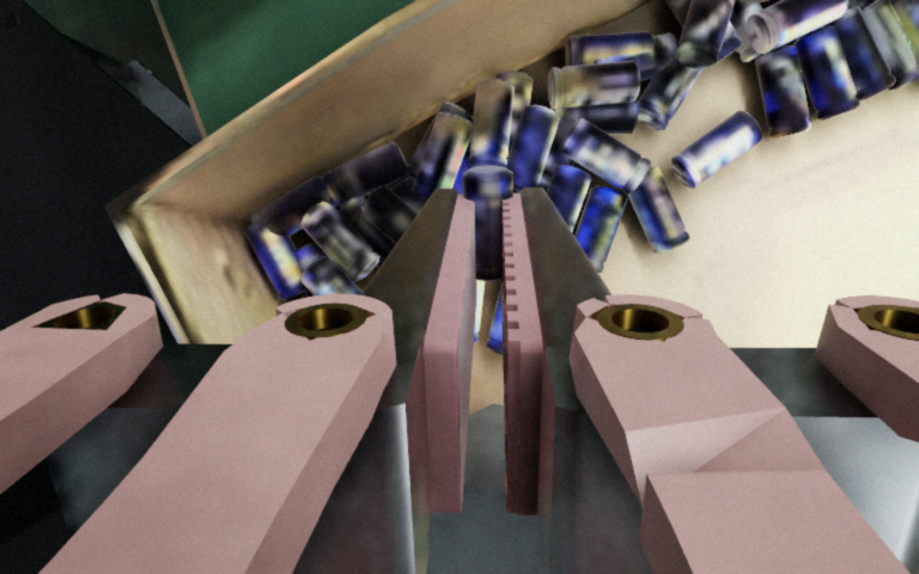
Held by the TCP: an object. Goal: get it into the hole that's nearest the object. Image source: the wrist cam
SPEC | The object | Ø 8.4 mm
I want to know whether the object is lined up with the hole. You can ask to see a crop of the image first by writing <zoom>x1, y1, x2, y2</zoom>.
<zoom>200, 44, 730, 574</zoom>
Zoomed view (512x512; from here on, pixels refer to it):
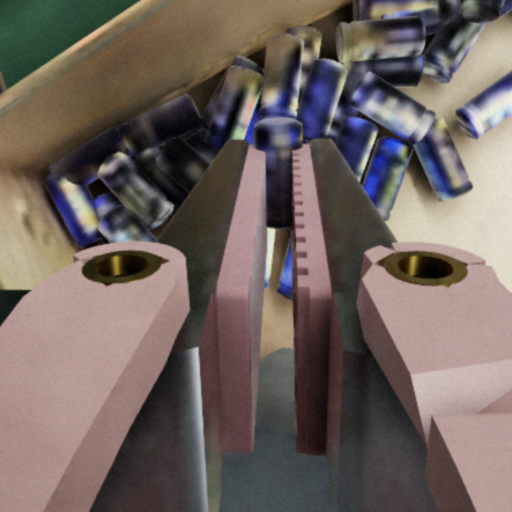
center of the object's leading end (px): (280, 222)
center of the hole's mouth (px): (323, 405)
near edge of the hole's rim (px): (325, 418)
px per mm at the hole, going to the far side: 2.0
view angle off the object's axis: 69°
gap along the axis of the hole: 32 mm
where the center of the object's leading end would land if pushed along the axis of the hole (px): (282, 397)

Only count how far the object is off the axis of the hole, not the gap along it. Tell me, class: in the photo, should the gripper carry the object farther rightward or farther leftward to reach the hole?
It should carry it farther rightward.

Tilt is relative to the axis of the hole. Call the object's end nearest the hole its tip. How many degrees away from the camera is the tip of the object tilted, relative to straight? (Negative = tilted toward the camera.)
19°

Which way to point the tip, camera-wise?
Toward the camera.

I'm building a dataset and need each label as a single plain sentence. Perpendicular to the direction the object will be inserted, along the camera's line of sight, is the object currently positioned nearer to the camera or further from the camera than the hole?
It is positioned further from the camera.
